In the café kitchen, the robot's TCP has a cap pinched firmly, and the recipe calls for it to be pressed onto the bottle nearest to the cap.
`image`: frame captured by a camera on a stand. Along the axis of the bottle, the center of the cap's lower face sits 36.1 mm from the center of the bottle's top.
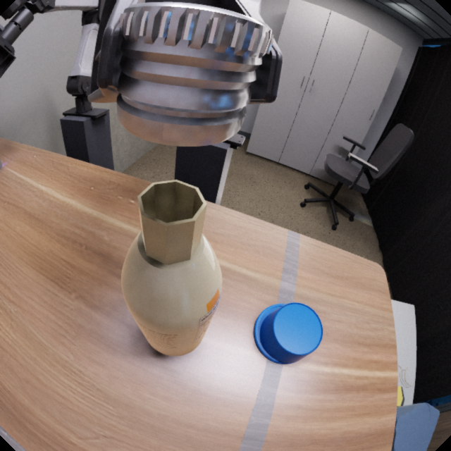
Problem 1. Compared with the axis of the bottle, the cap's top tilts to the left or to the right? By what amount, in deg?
2 deg right
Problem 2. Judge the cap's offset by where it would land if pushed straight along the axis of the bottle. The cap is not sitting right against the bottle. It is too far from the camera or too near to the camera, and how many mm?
Too near to the camera, by 7.2 mm.
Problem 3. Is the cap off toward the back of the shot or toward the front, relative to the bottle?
Toward the front
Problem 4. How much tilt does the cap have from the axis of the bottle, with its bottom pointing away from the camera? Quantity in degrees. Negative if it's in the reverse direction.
7
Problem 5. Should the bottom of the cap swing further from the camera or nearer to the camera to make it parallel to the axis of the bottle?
nearer
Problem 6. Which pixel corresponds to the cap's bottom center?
(179, 115)
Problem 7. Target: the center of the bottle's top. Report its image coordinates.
(171, 199)
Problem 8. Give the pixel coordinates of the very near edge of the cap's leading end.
(176, 148)
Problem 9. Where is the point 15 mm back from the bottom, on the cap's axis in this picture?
(188, 62)
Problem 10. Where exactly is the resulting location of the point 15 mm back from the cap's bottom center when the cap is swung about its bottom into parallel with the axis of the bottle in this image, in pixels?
(187, 61)
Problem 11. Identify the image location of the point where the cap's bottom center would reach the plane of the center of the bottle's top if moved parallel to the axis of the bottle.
(172, 212)
